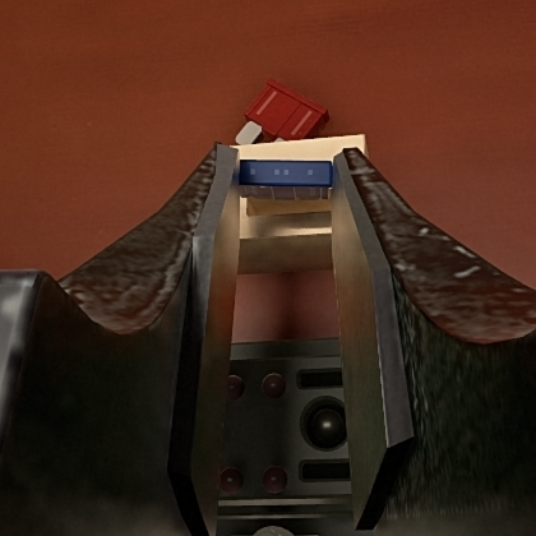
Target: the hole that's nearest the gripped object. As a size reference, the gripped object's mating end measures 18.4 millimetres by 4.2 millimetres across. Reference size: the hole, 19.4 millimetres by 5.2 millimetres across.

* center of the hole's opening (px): x=289, y=202
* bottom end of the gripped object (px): x=286, y=198
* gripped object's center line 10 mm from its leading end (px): x=284, y=185
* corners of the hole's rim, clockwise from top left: x=246, y=195, x=333, y=188, x=334, y=210, x=246, y=216
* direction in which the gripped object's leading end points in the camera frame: [0.08, 0.31, 0.95]
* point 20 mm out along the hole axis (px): x=272, y=160
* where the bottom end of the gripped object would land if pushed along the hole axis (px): x=288, y=202
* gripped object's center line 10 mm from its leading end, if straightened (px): x=277, y=177
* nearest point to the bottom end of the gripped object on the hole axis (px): x=288, y=198

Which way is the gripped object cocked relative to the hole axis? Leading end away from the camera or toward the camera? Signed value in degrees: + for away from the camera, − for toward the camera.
+12

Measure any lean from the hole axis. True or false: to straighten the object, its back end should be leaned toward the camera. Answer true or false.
false

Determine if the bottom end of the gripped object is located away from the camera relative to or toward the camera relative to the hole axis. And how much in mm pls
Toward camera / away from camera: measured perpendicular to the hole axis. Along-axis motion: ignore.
0.1 mm away

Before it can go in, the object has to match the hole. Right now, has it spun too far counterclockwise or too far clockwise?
clockwise

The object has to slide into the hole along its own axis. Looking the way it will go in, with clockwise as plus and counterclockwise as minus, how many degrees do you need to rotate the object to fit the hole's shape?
-3°

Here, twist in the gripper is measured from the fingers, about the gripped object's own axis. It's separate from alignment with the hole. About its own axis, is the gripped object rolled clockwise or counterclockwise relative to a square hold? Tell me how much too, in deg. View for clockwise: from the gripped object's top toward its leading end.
1 degree clockwise

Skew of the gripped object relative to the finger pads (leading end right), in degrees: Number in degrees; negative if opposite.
+4

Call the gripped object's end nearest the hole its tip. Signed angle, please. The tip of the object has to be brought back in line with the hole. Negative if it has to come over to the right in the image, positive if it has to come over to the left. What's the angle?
-3°

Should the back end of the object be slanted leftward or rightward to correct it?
It should be slanted leftward.
